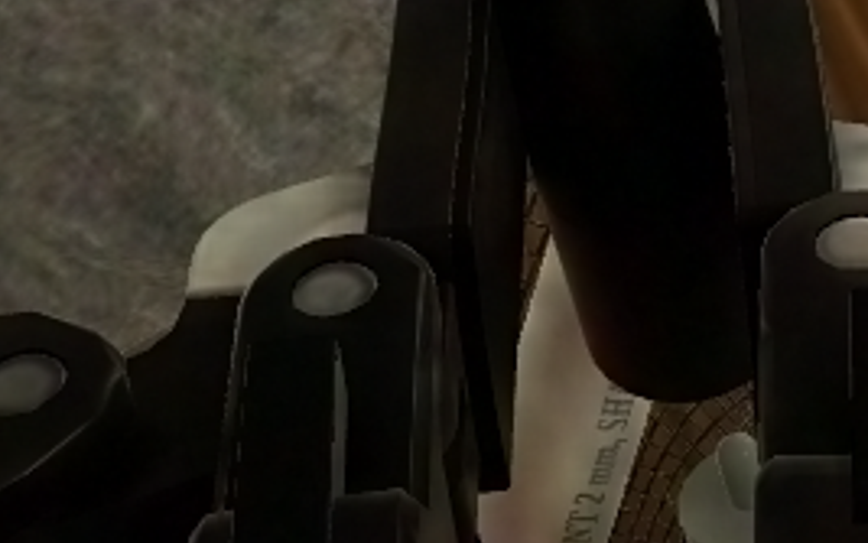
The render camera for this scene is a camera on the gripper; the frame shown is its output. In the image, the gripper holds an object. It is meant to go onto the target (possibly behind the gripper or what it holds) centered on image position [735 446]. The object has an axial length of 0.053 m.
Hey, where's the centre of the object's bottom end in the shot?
(691, 313)
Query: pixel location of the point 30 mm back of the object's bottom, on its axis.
(617, 71)
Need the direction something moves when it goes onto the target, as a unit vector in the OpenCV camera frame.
[0.19, 0.65, 0.74]
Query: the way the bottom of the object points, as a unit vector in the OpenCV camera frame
[0.21, 0.76, 0.61]
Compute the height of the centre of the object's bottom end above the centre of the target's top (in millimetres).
24.9 mm
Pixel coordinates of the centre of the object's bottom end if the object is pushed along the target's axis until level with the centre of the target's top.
(737, 445)
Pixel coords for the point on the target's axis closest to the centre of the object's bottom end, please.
(689, 315)
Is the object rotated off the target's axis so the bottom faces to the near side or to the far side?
near side
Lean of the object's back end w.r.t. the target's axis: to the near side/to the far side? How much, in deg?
far side, 9 degrees
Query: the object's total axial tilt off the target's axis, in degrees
9 degrees
